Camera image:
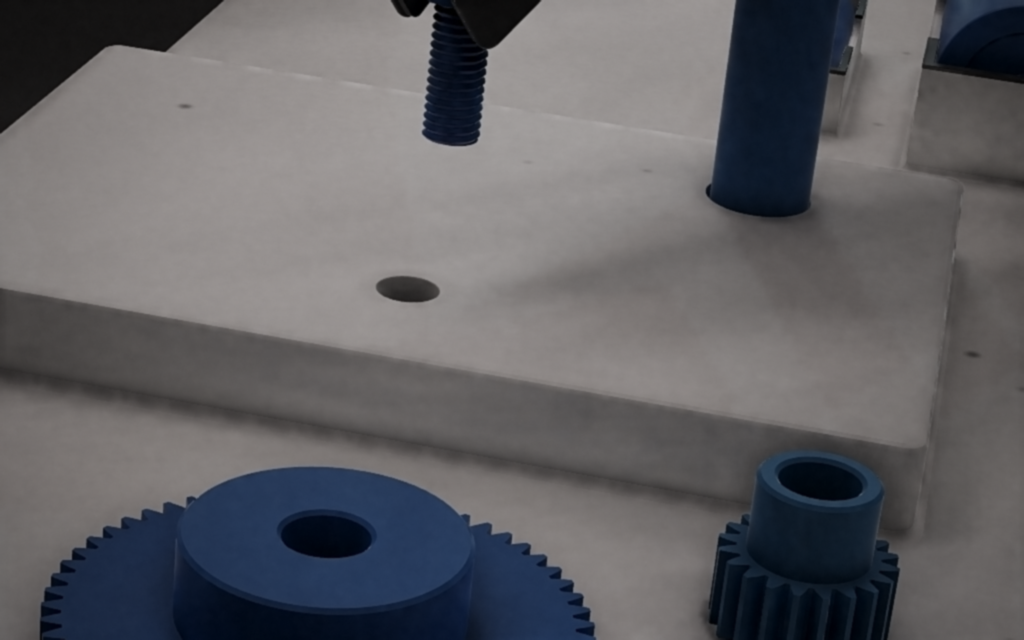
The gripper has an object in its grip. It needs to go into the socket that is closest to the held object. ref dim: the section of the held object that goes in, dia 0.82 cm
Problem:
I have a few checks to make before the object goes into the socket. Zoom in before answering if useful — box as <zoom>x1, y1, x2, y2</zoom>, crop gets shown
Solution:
<zoom>210, 0, 710, 500</zoom>
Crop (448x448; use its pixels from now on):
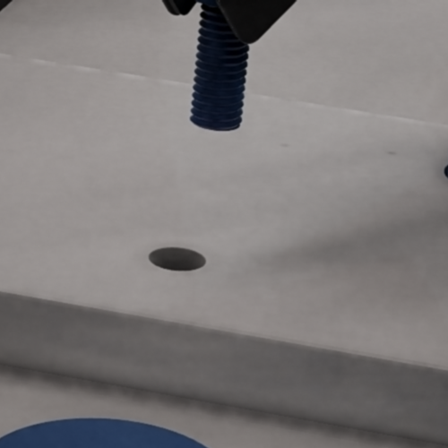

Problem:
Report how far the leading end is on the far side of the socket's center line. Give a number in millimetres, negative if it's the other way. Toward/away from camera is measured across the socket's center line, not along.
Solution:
+1
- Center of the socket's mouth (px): (177,258)
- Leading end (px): (215,123)
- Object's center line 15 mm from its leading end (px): (224,31)
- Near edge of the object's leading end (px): (214,132)
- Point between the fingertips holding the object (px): (198,7)
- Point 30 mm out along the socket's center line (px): (192,80)
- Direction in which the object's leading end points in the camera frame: [-0.10, 0.91, 0.41]
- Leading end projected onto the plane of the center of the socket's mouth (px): (203,258)
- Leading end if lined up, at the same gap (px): (188,122)
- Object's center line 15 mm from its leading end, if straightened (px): (223,31)
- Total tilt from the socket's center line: 1°
